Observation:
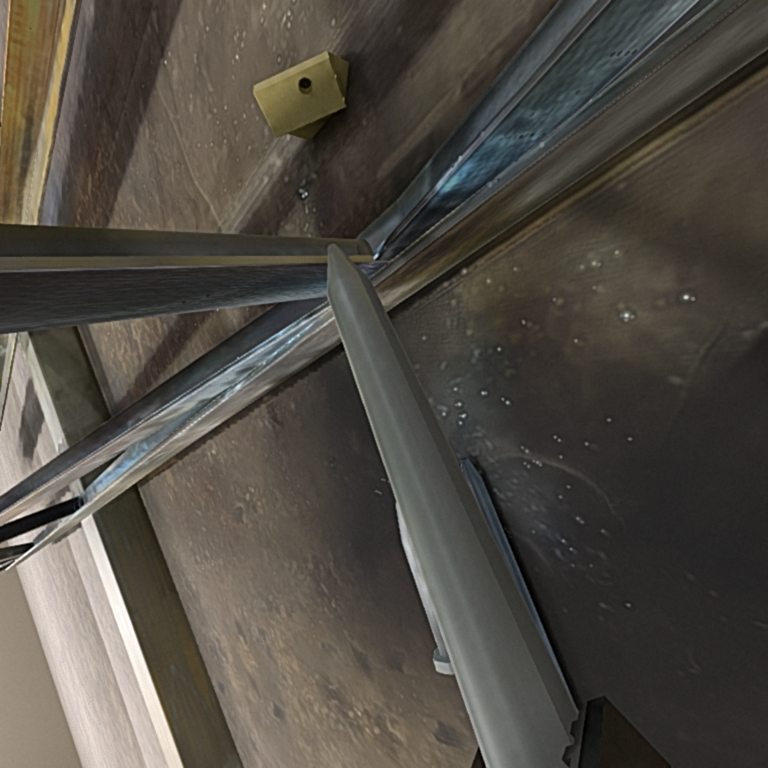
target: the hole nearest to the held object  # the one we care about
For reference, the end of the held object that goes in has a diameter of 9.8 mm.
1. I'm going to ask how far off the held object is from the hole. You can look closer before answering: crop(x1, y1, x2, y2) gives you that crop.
crop(160, 10, 470, 320)
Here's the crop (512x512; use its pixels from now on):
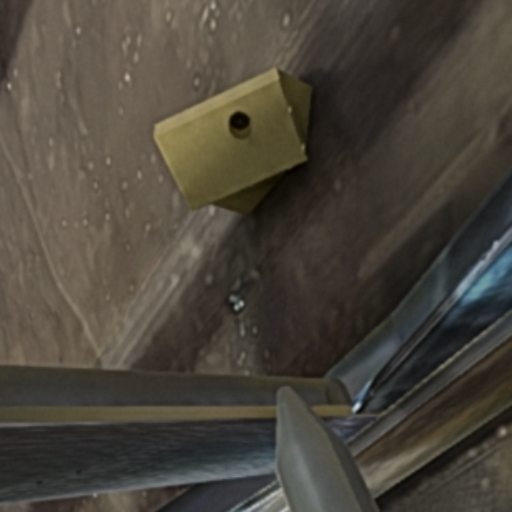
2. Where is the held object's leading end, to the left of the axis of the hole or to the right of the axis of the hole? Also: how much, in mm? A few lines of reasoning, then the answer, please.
Leading end at (284, 392), hole at (240, 125)
Gap along the axis ≈ 221.2 mm
Pushed straight in, it lands at (241, 126)
Its miss has a component of 0.8 px right
Scale that way ≈ 2.14 px/mm
Offset = 0.8 / 2.14 = 0.4 mm
Final answer: 0.4 mm right
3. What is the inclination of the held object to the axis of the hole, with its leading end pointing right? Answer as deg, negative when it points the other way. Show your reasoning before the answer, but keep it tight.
Leading end at (284, 392)
30 mm back along its center line: (310, 455)
If it were straight, that would be at (296, 462)
The difference has a component of 14.9 px right
At about 4.19 px/mm, that's 14.9 / 4.19 = 3.6 mm
Its back end leans asin(3.6 / 30) = 7° that way, so its leading end points left
Final answer: -7
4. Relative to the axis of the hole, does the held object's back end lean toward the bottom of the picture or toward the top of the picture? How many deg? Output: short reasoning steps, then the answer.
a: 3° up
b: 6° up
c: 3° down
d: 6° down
Leading end at (284, 392)
30 mm back along its center line: (310, 455)
If it were straight, that would be at (296, 462)
The difference has a component of 5.5 px toward the top of the picture
At about 3.4 px/mm, that's 5.5 / 3.4 = 1.6 mm
Its back end leans asin(1.6 / 30) = 3° that way, so its leading end points toward the bottom of the picture
Final answer: a
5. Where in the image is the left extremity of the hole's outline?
(228, 126)
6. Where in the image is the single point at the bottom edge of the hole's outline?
(242, 139)
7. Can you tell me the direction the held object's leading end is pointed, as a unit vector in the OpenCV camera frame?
[-0.29, -0.72, 0.64]
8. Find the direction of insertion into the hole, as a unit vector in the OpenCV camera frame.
[-0.17, -0.77, 0.61]
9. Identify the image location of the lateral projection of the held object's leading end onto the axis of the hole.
(283, 391)
